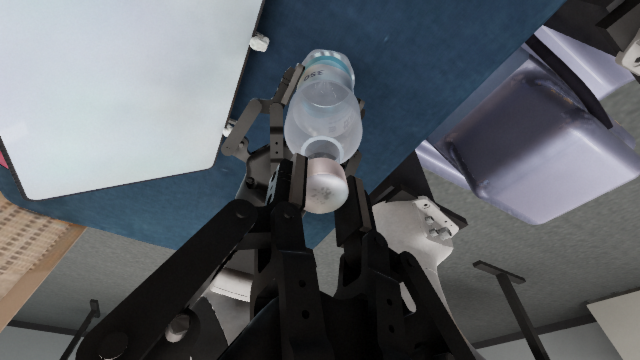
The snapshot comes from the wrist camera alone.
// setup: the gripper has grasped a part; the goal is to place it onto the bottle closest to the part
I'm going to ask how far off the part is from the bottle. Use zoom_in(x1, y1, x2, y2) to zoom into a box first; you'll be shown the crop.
zoom_in(240, 80, 390, 230)
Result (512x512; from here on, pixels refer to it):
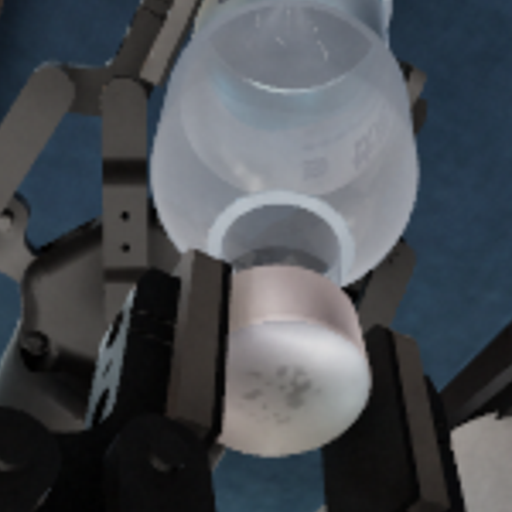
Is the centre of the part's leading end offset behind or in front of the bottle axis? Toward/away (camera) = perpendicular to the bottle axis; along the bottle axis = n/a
In front
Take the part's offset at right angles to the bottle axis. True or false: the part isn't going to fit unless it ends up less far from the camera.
False
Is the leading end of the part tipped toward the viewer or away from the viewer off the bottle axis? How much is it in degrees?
Away, 6 degrees
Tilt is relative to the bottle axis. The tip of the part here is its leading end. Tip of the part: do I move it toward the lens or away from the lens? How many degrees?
Toward the lens, 6°
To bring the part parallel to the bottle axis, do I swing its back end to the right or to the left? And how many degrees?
Left, 6 degrees
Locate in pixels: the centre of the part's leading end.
(272, 336)
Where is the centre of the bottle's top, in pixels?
(280, 253)
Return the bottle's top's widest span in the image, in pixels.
148 px
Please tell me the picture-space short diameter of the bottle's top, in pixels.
115 px
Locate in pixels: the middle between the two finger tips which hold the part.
(278, 355)
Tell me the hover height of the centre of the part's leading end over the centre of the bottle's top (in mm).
34.3 mm
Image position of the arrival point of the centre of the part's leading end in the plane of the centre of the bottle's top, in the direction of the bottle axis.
(278, 218)
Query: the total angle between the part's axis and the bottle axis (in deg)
8 degrees
